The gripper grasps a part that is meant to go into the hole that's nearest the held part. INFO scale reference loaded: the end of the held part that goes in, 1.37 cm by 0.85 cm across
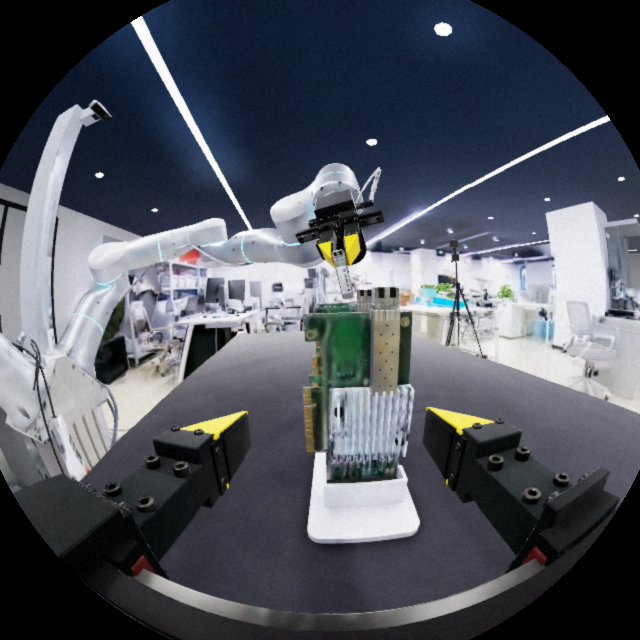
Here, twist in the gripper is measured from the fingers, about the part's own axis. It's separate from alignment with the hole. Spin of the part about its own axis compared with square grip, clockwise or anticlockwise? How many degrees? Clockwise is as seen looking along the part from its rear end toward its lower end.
Can't tell exactly from this view: somewhere between 18.0° clockwise and 22.0° anticlockwise. I'd look again from closer, or from another side.

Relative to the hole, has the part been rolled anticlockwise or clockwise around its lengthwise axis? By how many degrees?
Hard to tell from this view: probably between 35.0° clockwise and 5.0° anticlockwise. I'd look again from closer, or from another side.

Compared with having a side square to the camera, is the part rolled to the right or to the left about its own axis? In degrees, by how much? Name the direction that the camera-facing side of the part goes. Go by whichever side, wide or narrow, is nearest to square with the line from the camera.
Hard to tell from this view: somewhere between 34.0° left and 6.0° right. A closer look or another angle would help.

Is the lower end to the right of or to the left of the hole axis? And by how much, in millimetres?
left, 8 mm

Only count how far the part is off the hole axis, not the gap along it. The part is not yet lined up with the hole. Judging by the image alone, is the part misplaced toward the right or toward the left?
Toward the left

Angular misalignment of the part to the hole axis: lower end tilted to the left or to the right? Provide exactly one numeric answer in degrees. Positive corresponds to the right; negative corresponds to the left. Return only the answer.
11.3

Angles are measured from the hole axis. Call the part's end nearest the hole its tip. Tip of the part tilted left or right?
Right

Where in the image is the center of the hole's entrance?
(355, 301)

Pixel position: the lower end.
(348, 298)

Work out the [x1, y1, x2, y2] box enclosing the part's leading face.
[342, 296, 354, 299]

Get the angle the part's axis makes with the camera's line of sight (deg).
85.2°

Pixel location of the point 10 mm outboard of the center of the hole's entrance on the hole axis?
(355, 292)

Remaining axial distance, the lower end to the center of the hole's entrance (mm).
4 mm

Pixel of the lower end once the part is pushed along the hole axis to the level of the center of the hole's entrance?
(348, 301)

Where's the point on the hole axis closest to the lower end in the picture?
(355, 298)
